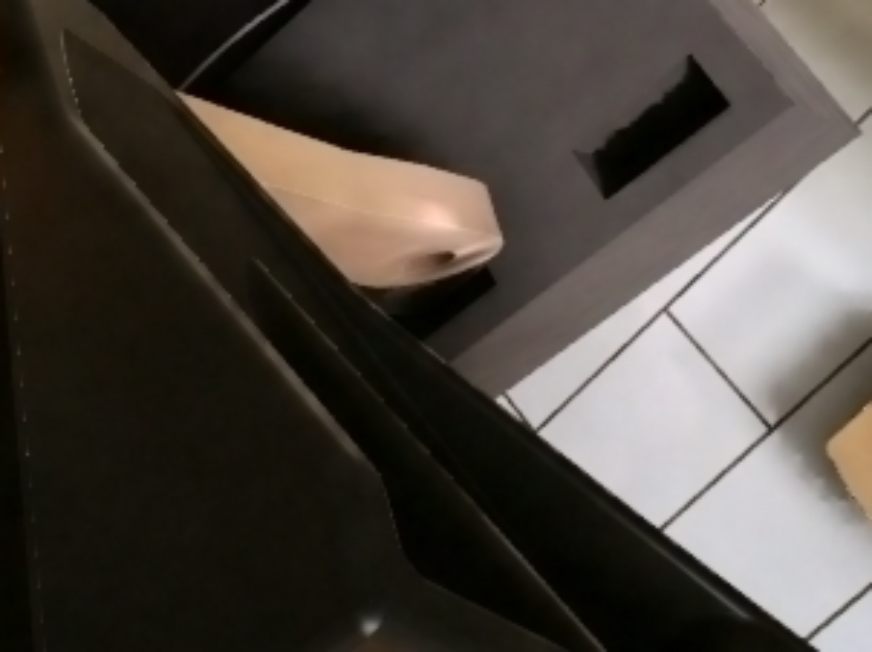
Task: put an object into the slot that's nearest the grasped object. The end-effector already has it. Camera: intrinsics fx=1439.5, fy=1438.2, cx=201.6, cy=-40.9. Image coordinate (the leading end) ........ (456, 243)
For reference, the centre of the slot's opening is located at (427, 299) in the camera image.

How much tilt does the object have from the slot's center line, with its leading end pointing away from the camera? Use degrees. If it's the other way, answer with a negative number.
1

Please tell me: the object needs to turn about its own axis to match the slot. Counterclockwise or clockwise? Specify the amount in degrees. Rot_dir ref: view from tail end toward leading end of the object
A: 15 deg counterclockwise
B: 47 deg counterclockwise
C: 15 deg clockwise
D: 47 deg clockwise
A

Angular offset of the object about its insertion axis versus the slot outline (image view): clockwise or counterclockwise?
clockwise

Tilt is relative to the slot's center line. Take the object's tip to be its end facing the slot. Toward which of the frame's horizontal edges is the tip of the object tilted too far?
Toward the bottom edge

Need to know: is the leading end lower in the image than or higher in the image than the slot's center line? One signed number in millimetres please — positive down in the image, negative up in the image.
-8.1

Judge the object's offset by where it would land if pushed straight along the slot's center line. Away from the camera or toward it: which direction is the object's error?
Toward the camera.

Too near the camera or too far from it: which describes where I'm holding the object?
Too near the camera.

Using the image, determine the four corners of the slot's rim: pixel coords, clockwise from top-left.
(360, 313), (464, 231), (497, 283), (389, 366)

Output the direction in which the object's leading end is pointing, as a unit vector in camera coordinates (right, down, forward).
[0.60, 0.28, 0.75]

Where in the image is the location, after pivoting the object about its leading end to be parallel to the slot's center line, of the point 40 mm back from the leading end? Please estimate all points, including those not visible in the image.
(294, 226)

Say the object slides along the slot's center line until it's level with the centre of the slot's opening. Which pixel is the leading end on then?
(483, 246)
